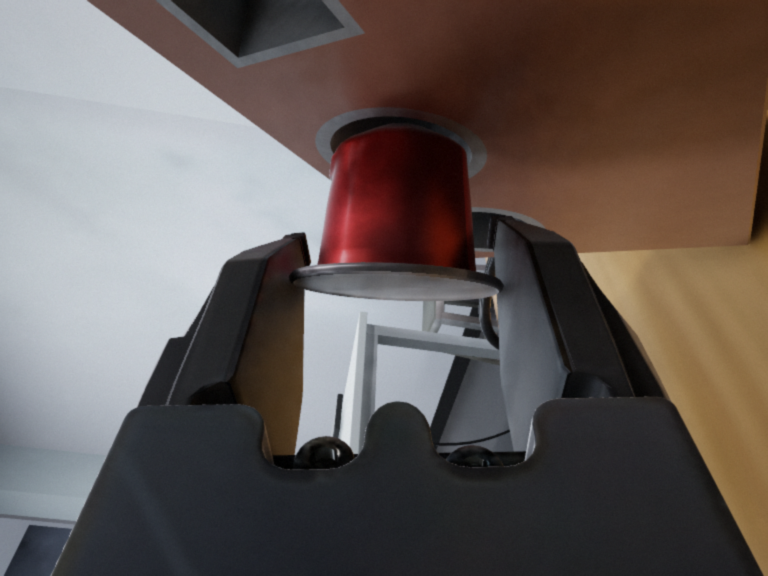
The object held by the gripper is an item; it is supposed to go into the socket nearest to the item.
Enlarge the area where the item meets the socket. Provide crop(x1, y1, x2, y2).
crop(200, 0, 610, 410)
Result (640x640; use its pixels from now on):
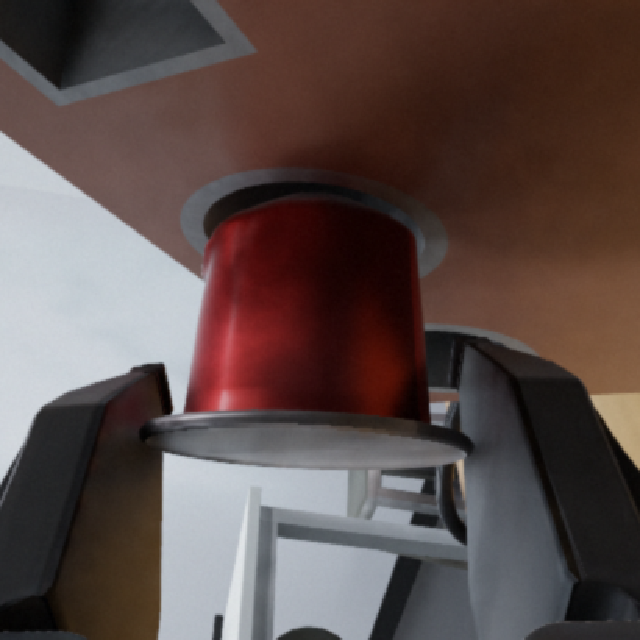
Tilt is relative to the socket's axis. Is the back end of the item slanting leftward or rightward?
It slants rightward.
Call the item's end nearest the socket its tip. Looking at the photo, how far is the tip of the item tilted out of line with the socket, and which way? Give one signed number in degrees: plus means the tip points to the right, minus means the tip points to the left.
-4°
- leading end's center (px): (315, 211)
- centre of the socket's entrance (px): (313, 239)
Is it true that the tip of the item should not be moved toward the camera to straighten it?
Yes
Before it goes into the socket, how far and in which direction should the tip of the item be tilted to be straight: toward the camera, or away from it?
6° away from the camera
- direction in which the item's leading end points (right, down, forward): [0.05, -0.99, 0.13]
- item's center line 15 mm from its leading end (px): (310, 337)
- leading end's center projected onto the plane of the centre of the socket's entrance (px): (317, 197)
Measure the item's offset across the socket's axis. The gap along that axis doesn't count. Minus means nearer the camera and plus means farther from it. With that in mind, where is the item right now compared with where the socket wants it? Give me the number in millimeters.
-10.9 mm
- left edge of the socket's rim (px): (203, 227)
